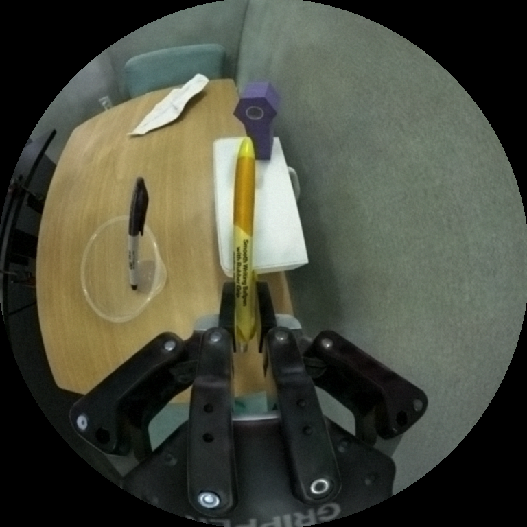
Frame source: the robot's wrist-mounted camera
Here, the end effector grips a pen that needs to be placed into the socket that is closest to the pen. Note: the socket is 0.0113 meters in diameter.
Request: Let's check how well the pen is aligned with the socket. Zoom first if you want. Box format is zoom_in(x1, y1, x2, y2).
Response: zoom_in(190, 90, 300, 200)
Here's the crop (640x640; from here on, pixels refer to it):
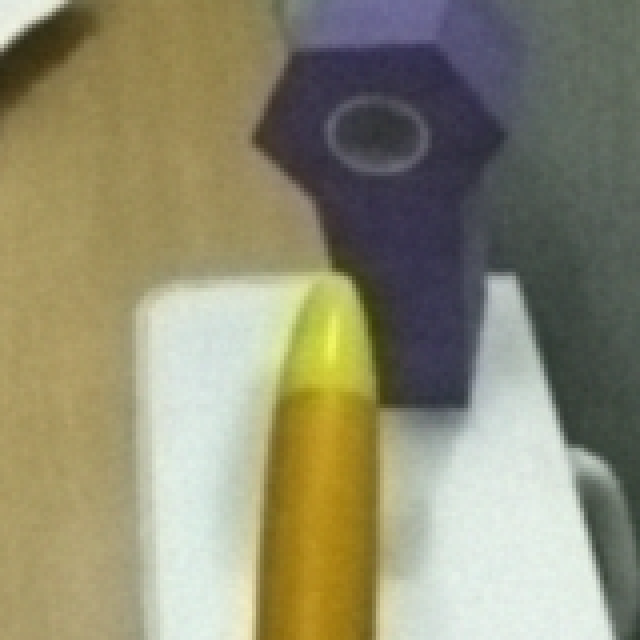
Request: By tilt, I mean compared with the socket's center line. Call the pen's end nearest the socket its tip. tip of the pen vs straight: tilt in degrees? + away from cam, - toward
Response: -17°
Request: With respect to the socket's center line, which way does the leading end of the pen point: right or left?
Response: Left
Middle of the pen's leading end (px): (332, 281)
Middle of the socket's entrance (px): (377, 135)
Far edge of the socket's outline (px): (367, 167)
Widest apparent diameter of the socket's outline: 90 px
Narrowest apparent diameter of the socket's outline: 68 px
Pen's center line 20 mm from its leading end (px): (324, 442)
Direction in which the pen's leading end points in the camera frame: [0.02, -0.99, -0.14]
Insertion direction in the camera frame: [0.12, -0.98, 0.18]
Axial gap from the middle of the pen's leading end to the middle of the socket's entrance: 32 mm
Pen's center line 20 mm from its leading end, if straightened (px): (297, 409)
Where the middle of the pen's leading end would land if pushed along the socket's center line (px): (377, 133)
